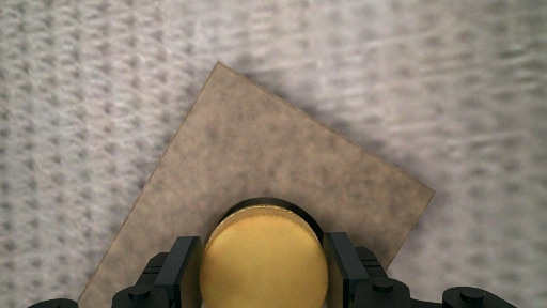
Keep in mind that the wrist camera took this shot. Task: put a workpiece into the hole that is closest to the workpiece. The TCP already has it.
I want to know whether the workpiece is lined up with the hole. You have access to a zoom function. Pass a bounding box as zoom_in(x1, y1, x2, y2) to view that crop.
zoom_in(180, 98, 390, 308)
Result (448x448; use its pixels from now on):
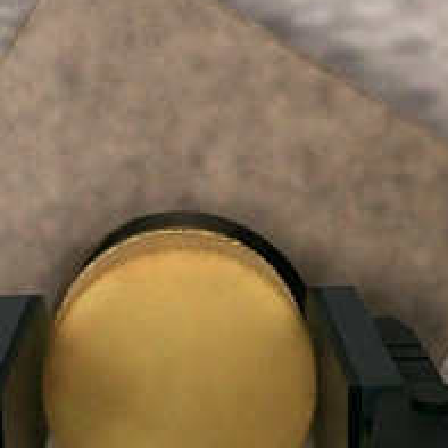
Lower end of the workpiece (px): (178, 353)
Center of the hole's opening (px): (182, 353)
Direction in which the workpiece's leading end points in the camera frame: [-0.04, -0.03, 1.00]
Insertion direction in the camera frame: [0.14, 0.00, 0.99]
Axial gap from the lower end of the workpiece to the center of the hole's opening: 4 mm
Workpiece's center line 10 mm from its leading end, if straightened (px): (167, 368)
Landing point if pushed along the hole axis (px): (183, 347)
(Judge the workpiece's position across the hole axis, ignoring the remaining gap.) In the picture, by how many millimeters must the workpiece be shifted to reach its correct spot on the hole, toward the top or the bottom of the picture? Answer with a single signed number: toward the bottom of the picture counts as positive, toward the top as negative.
+1 mm
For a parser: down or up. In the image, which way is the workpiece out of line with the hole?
up
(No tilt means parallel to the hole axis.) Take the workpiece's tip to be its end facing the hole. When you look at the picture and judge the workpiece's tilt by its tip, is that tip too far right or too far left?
The tip is too far left.
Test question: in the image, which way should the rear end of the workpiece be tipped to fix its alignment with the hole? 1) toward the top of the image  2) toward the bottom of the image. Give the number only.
1
